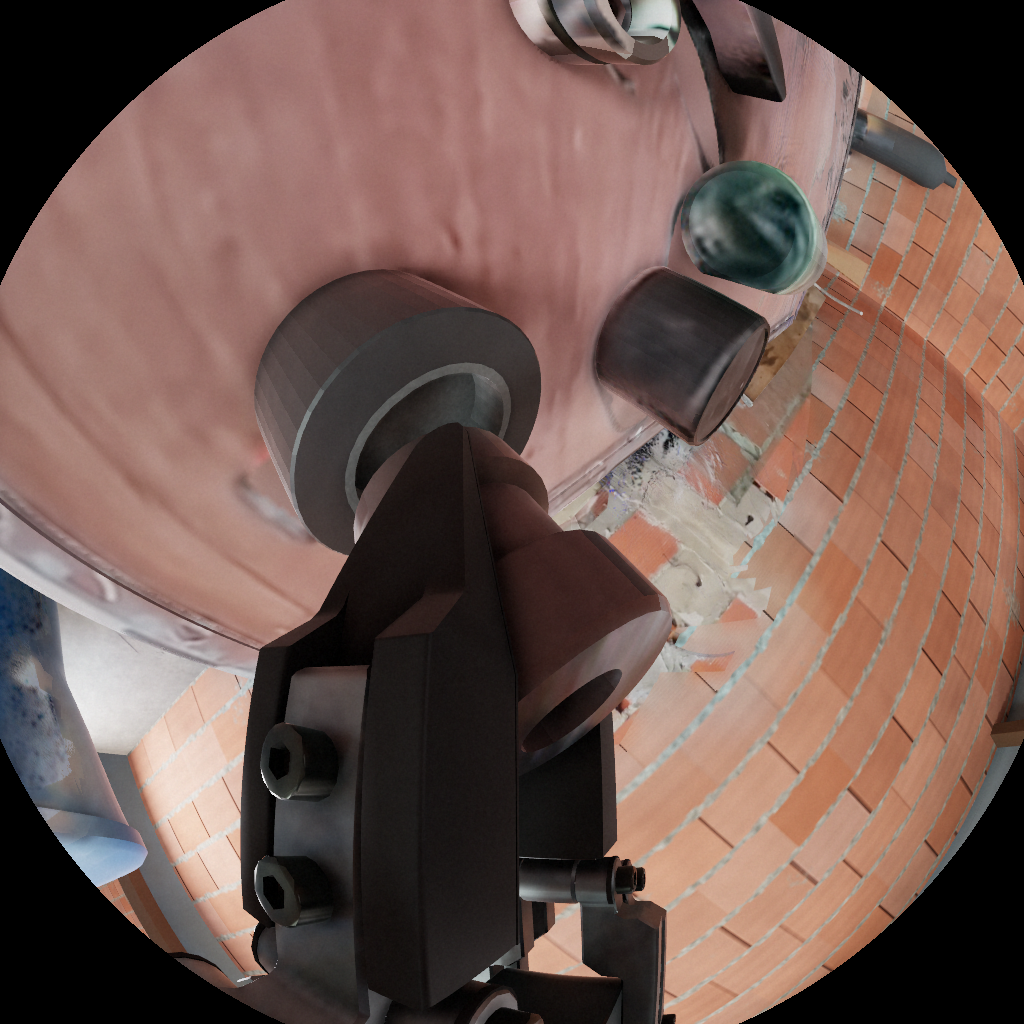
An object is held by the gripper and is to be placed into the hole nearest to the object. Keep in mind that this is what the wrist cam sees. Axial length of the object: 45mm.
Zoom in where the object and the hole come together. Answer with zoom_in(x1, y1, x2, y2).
zoom_in(240, 310, 780, 850)
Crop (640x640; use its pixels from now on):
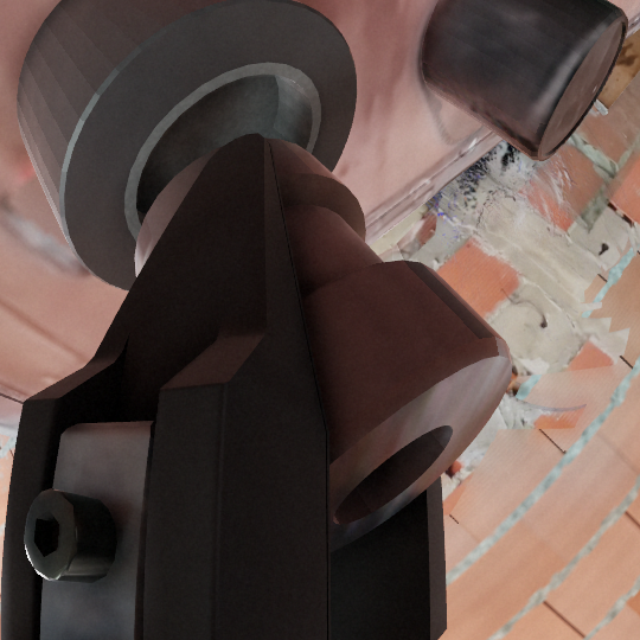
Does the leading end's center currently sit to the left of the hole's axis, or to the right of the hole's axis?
Left
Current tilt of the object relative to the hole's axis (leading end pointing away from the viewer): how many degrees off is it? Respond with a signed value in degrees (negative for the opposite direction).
+17
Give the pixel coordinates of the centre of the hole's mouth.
(231, 168)
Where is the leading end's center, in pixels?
(235, 235)
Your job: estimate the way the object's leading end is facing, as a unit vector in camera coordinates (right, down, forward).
[-0.54, -0.51, 0.67]
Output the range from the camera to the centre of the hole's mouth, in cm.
8.0 cm
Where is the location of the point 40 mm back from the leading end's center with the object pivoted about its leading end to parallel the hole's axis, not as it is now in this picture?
(414, 428)
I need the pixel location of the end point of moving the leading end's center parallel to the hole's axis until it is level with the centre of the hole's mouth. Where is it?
(201, 196)
